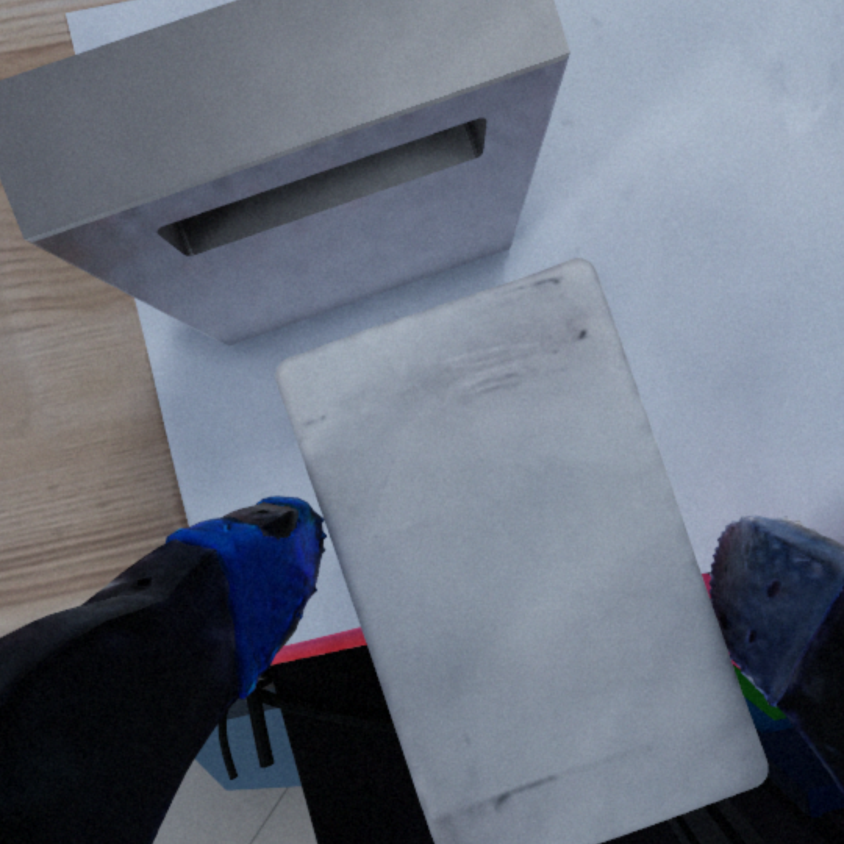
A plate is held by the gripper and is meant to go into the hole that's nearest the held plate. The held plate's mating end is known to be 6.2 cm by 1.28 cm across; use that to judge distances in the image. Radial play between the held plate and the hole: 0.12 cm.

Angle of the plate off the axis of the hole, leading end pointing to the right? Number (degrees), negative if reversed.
+0.2
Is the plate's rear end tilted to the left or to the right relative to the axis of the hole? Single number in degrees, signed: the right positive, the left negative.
-0.2
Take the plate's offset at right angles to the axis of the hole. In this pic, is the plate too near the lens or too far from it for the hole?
Too near
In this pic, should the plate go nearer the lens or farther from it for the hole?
Farther
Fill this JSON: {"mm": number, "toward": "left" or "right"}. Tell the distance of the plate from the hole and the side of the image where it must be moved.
{"mm": 10.9, "toward": "left"}
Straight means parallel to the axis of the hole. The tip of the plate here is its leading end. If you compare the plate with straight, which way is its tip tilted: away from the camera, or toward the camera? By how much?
Away from the camera, 5.3 degrees
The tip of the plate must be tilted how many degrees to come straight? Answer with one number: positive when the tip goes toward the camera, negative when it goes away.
+5.3°
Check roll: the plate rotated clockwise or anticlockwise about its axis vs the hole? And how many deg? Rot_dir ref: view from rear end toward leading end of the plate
clockwise, 0.4 degrees
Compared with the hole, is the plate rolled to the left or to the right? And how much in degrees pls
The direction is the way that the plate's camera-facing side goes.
right, 0.4 degrees
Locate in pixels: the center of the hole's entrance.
(328, 190)
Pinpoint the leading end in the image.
(431, 314)
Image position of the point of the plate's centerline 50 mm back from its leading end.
(518, 563)
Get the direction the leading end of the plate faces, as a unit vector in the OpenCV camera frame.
[-0.33, -0.95, 0.00]
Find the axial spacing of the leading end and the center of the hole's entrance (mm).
29.9 mm
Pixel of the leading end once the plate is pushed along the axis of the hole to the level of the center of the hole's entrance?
(378, 158)
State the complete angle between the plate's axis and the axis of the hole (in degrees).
5.3 degrees
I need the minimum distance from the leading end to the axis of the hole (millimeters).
12.1 mm
